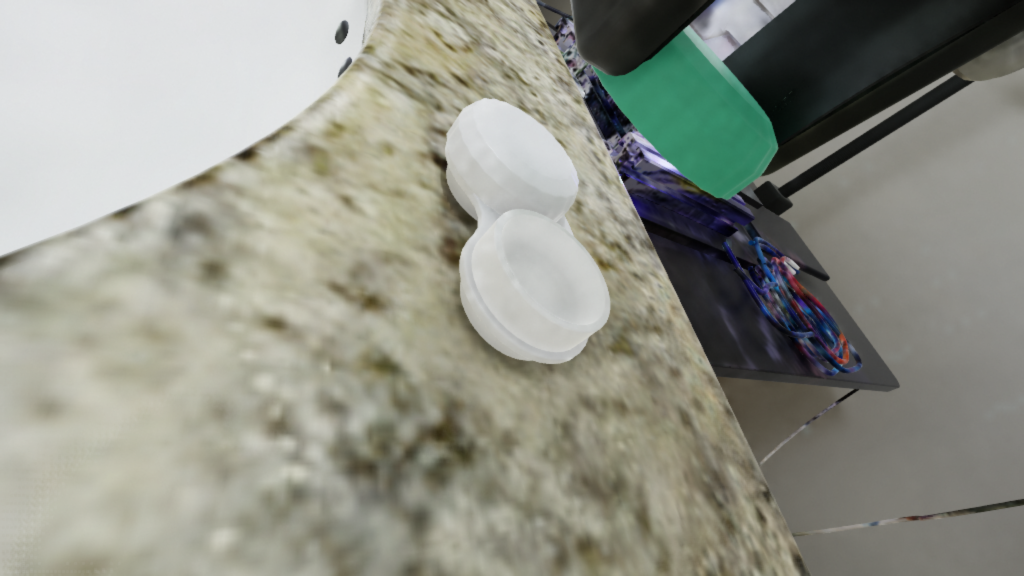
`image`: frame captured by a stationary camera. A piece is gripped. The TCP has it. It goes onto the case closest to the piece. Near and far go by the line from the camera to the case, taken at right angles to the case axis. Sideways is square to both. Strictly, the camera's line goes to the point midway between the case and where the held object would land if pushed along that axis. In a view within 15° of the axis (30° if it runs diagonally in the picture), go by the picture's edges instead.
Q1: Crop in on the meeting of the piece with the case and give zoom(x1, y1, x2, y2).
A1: zoom(440, 0, 910, 470)
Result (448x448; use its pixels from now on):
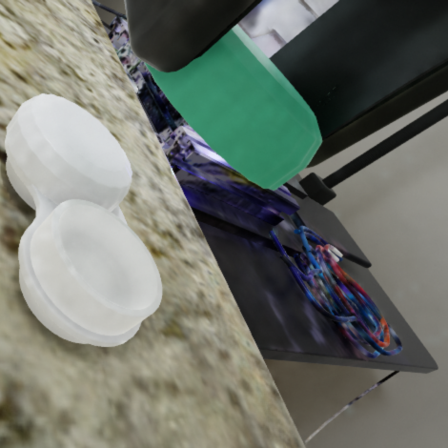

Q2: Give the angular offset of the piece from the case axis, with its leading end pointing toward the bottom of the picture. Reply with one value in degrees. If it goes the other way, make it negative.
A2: -1

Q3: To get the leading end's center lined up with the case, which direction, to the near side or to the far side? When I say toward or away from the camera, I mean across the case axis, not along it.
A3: Near side
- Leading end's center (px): (210, 114)
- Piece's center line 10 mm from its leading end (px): (264, 63)
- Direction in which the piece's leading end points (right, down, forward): [-0.60, 0.54, 0.59]
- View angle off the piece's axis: 80 degrees
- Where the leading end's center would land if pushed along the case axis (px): (101, 221)
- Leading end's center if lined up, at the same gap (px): (230, 147)
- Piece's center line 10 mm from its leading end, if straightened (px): (263, 62)
